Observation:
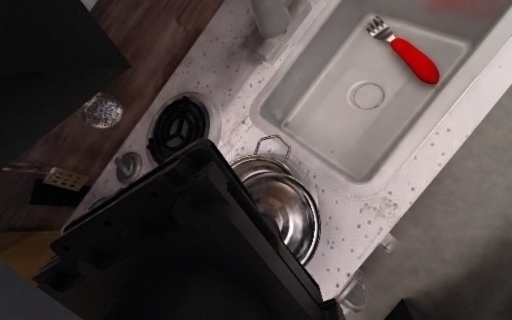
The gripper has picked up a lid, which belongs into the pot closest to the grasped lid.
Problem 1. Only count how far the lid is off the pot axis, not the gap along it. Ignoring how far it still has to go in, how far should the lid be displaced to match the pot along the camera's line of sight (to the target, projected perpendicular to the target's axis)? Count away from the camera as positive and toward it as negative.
+21.2 mm
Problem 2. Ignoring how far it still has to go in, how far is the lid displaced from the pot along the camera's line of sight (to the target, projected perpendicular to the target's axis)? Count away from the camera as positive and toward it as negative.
-21.2 mm
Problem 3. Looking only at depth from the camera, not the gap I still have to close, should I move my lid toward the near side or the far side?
Toward the far side.
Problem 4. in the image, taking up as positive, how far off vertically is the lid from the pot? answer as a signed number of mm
-14.9 mm
